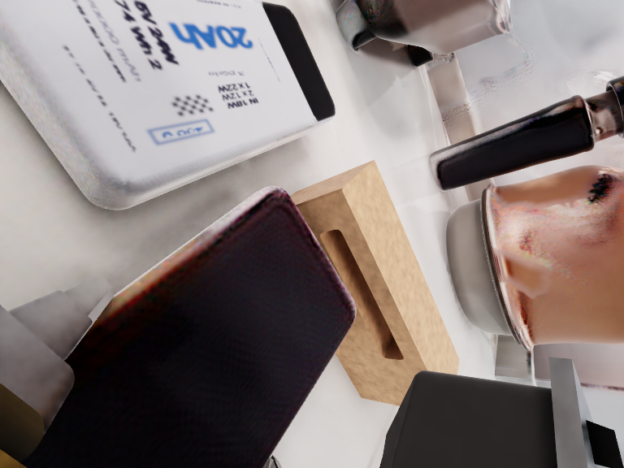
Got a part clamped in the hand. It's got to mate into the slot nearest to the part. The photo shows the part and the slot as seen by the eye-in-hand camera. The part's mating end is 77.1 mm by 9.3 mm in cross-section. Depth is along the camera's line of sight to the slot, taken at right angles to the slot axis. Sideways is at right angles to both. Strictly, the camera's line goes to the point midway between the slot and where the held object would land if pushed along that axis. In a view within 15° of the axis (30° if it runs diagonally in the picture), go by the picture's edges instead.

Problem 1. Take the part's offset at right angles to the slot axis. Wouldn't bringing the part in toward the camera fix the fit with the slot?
No

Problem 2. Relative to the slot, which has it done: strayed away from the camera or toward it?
toward

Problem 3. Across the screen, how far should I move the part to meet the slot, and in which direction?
30.9 mm to the right

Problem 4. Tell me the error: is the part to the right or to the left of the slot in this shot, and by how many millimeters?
To the left, 30.9 millimeters

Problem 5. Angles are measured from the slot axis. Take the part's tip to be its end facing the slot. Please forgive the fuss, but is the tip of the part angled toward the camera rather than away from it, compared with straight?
Yes

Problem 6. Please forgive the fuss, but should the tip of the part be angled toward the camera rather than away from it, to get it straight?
No
